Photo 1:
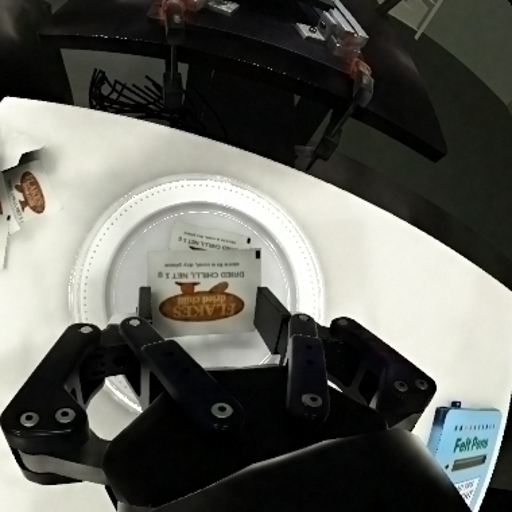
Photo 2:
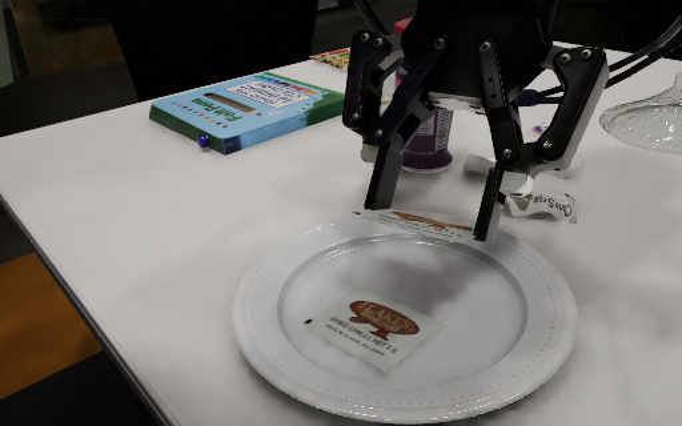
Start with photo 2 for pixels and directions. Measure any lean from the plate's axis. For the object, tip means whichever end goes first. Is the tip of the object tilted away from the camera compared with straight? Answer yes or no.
no

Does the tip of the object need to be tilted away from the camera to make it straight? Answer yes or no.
yes

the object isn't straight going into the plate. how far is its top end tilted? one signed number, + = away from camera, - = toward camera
+18.5°

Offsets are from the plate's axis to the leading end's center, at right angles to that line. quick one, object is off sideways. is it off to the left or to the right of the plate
to the right

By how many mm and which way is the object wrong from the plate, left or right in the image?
12 mm right

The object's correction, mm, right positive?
-12 mm

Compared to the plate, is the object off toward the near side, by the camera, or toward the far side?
Toward the far side, 3 mm.

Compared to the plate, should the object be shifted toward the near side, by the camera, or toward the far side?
Toward the near side, 3 mm.

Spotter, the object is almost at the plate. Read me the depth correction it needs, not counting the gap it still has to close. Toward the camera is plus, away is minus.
+3 mm

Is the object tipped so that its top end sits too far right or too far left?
right

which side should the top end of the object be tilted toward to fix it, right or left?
left

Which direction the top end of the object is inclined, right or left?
It is inclined to the right.
